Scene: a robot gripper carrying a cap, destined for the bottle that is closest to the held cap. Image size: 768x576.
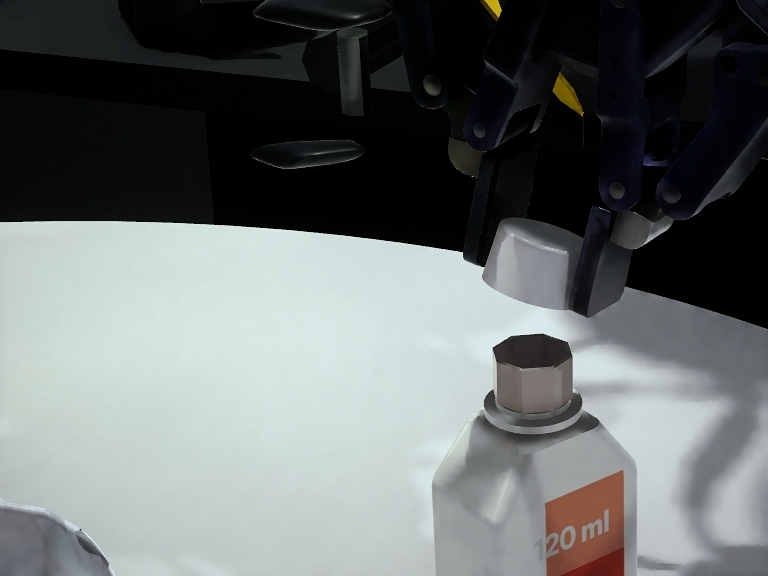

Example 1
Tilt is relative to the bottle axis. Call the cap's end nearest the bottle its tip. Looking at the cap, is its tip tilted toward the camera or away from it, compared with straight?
toward
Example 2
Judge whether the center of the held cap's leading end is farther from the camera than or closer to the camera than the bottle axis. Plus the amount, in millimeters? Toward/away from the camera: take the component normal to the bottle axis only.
0 mm
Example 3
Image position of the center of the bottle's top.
(532, 351)
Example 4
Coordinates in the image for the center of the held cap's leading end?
(530, 290)
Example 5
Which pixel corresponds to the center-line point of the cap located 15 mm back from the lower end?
(544, 244)
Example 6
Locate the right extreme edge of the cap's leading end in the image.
(578, 304)
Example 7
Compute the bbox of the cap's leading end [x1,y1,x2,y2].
[482, 271, 578, 310]
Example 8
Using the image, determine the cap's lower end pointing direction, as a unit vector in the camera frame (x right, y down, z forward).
[-0.27, 0.92, 0.27]
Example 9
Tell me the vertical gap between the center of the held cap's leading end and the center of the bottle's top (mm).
21 mm
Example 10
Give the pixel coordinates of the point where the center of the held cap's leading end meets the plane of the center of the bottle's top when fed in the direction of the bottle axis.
(531, 351)
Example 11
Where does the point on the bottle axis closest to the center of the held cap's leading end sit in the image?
(530, 291)
